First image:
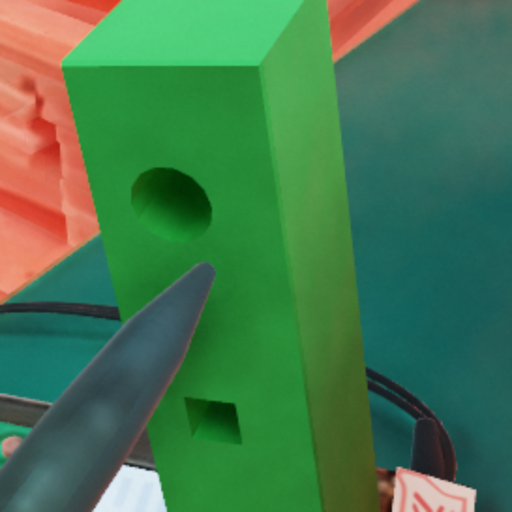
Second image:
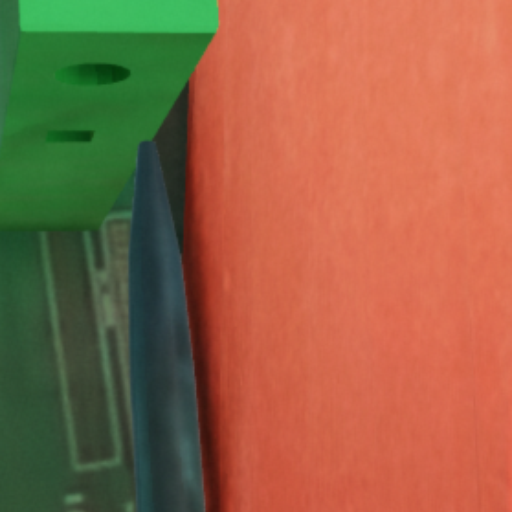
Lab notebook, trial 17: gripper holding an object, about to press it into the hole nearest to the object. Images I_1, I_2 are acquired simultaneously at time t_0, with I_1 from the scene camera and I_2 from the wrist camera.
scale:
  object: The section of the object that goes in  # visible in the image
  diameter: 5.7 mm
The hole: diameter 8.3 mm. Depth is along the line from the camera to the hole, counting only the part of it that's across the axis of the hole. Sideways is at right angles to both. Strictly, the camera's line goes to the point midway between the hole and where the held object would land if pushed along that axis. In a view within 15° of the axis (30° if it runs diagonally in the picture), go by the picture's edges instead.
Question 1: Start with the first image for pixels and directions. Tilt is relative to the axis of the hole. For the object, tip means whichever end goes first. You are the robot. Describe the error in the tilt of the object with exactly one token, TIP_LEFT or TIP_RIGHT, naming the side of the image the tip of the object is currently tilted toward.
TIP_RIGHT
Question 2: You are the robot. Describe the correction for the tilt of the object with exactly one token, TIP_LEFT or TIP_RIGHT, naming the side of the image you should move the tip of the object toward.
TIP_LEFT
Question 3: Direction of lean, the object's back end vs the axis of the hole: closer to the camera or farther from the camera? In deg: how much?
Closer, 5°
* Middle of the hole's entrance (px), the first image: (170, 205)
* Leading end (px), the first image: (207, 269)
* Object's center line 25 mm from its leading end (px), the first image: (83, 439)
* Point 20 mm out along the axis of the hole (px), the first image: (81, 335)
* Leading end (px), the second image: (146, 141)
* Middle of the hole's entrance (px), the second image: (92, 74)
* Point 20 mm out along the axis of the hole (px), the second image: (99, 261)
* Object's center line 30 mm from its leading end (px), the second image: (165, 423)
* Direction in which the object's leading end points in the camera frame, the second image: [-0.08, -0.94, 0.33]
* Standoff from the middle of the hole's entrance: 6.9 mm
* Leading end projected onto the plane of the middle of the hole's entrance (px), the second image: (144, 80)
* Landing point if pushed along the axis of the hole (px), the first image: (232, 227)
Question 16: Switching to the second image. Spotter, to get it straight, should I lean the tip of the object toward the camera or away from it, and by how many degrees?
Toward the camera, 6°
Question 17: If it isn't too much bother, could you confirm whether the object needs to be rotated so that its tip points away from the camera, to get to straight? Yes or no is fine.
No
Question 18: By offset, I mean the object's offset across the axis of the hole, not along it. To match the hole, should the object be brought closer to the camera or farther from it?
Closer
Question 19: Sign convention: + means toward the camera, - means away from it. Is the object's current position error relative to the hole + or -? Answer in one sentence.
The error is -.
